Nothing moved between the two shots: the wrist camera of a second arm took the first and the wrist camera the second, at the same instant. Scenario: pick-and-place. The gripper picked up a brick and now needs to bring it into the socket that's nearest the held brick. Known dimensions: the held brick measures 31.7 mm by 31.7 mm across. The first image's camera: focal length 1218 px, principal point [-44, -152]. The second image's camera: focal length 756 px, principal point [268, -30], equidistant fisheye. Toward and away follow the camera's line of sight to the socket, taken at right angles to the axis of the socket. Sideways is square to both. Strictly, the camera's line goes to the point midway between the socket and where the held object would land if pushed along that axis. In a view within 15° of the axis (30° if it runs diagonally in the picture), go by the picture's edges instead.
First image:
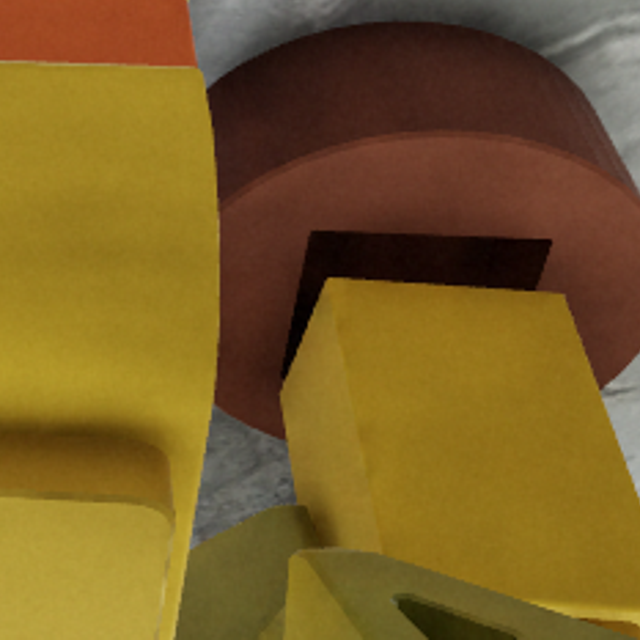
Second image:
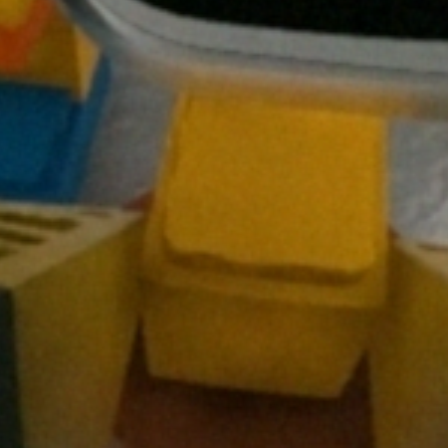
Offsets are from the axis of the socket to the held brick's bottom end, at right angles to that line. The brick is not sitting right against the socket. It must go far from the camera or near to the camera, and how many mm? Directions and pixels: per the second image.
Far from the camera, by 2 mm.
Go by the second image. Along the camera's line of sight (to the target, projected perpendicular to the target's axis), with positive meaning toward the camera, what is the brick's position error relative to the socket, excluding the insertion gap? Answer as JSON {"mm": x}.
{"mm": 2}
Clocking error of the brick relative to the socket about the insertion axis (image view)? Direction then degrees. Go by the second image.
CW 3 deg
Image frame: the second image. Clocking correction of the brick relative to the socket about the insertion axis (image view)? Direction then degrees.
CCW 3 deg
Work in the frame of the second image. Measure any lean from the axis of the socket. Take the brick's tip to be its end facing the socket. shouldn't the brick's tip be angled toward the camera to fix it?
yes
